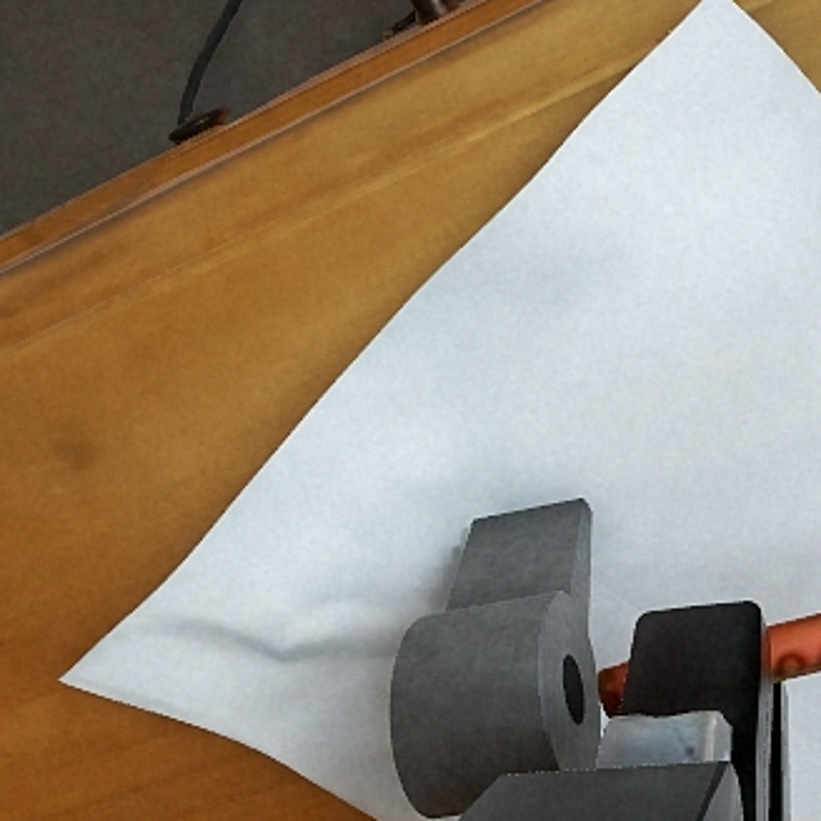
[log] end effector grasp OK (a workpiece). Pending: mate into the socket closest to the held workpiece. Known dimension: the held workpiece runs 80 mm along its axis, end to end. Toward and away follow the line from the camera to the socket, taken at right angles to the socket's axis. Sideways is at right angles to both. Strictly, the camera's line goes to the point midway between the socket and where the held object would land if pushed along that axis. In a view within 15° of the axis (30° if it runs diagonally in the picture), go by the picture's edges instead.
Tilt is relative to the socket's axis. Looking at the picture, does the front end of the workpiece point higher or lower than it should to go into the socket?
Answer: lower
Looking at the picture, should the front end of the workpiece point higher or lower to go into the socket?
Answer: higher
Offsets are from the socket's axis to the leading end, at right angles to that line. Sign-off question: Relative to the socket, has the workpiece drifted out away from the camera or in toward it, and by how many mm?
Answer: In toward the camera, 4 mm
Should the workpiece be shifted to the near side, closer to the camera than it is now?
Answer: No
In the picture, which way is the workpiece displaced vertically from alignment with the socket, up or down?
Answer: Down
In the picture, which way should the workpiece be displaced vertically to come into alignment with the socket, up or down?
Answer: Up
